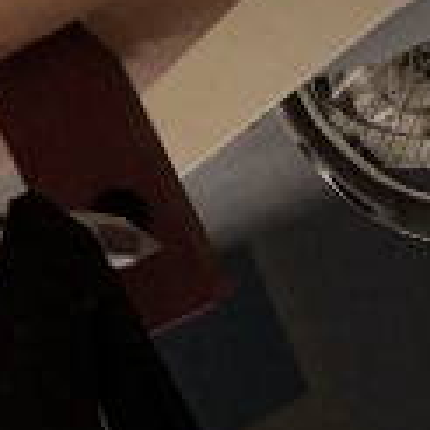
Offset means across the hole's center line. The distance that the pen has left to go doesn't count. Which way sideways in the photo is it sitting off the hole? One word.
right
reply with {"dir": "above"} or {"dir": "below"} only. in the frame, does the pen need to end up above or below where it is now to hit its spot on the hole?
{"dir": "above"}
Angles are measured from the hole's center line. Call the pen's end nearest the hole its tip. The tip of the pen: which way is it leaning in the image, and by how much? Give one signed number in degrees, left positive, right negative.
-15°
